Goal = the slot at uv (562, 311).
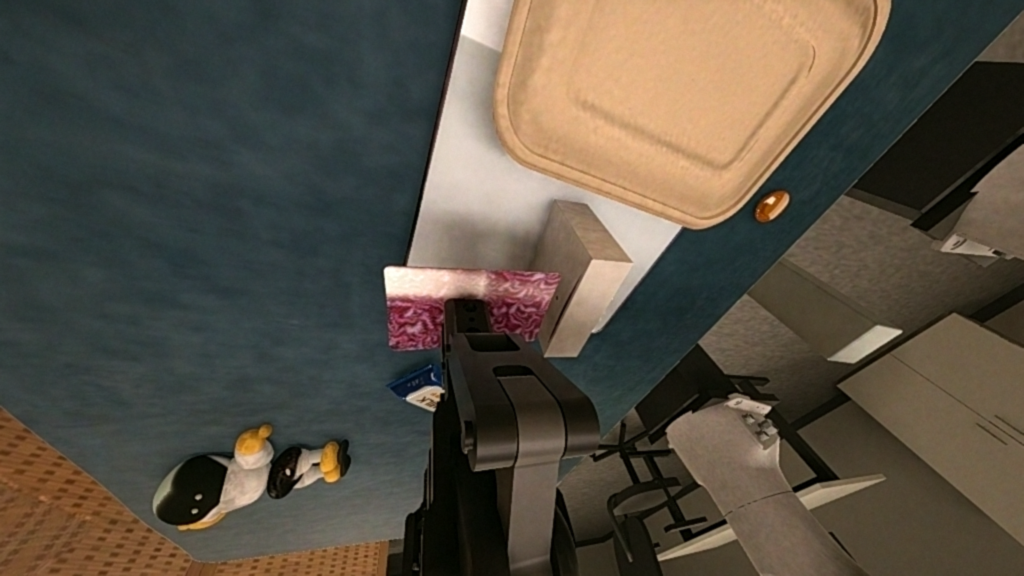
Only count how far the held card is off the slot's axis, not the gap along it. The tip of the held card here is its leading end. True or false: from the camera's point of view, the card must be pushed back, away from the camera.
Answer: True
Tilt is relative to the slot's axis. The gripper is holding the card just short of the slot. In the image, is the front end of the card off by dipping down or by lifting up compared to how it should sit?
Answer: up
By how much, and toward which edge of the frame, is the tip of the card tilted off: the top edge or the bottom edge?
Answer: 2.2° toward the top edge
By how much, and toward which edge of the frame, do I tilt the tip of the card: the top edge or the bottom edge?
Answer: 2.2° toward the bottom edge
